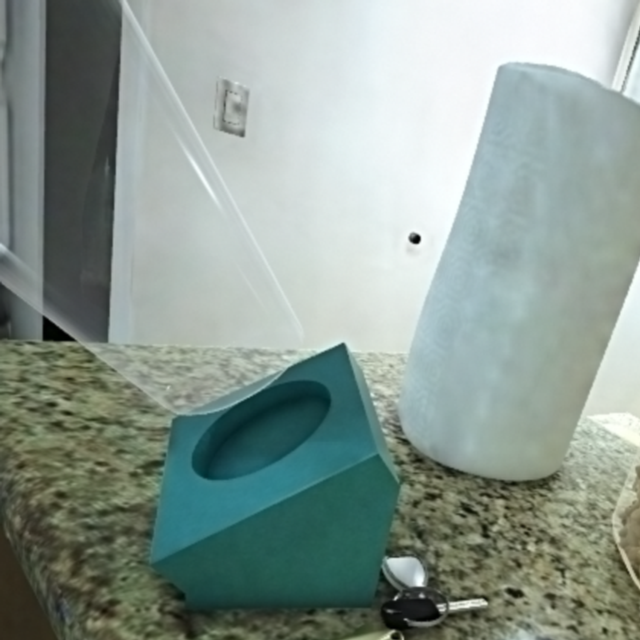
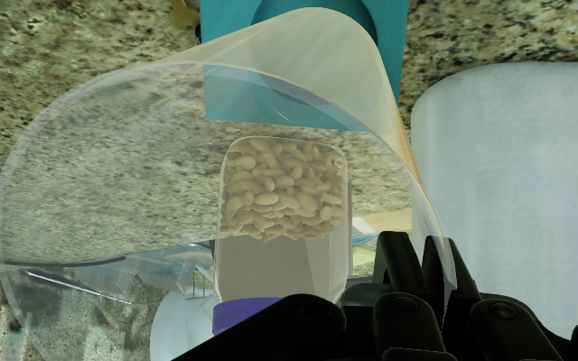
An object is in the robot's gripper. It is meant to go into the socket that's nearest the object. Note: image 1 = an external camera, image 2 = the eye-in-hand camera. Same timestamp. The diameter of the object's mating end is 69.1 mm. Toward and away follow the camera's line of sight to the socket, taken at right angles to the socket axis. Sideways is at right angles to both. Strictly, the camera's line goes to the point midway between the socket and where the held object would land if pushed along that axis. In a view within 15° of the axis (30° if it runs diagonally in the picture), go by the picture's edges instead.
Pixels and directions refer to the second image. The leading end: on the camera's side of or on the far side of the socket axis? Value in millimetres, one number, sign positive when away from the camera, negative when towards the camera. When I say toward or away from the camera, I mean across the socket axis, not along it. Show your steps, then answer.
The second image: leading end at (316, 73), socket at (312, 44)
The first image: leading end at (240, 370), socket at (262, 426)
Let g be the gap along the axis, d the offset away from the second image's camera, and s the offset to the right in the second image
s ≈ 8.3 mm
In the second image it looks 11.3 mm out along the axis: 0.3 g + 0.95 d - 0.04 s = 11.3
In the first image it looks 26.1 mm out along the axis: 0.89 g - 0.3 d + 0.35 s = 26.1
Solving: g = 27.3 mm, d = 3.6 mm
=> 3.6
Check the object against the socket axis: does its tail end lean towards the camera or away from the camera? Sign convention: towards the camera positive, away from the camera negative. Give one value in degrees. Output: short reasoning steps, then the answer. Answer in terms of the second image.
If it were straight, the object would be seen about 20° from end-on
It's seen about 18° from end-on
Its tail end leans 20 - 18 = 2° towards the camera, so its leading end points away from the camera
=> 2
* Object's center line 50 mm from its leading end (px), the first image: (161, 275)
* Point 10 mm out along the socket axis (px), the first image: (249, 411)
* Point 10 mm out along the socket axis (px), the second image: (309, 49)
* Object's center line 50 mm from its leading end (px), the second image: (300, 106)
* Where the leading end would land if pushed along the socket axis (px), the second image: (323, 57)
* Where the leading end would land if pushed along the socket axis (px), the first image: (274, 413)
